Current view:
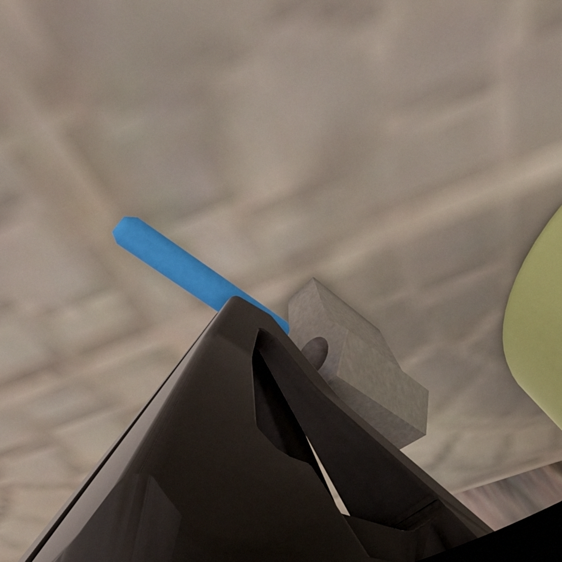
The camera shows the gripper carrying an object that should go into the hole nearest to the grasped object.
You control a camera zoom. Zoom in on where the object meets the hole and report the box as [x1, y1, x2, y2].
[160, 180, 380, 400]
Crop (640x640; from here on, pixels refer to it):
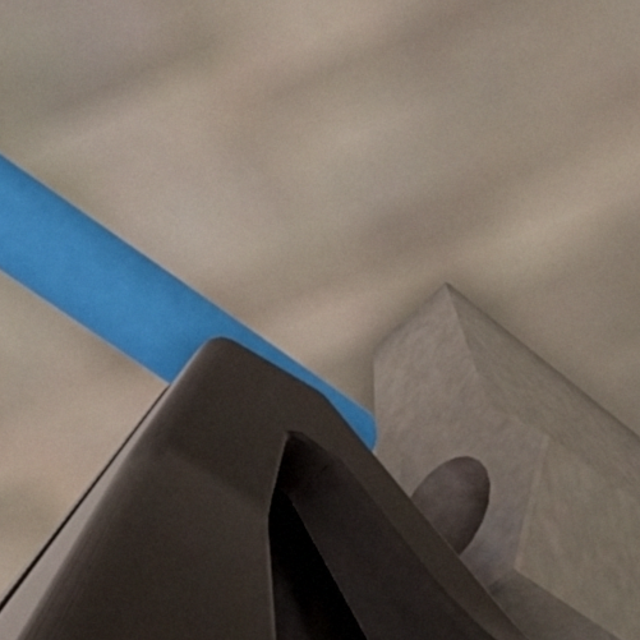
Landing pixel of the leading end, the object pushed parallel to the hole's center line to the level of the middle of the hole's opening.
[405, 489]
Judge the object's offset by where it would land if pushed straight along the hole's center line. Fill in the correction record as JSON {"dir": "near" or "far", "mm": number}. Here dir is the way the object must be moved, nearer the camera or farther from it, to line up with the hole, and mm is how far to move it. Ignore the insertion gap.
{"dir": "near", "mm": 8}
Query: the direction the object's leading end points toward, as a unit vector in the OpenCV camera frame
[0.73, 0.56, 0.39]
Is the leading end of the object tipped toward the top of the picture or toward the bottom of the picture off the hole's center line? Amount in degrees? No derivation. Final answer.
1° down
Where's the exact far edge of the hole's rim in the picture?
[412, 493]
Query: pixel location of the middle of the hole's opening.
[441, 513]
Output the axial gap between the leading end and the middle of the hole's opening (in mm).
8
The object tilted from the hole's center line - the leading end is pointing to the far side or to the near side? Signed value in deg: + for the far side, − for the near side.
0
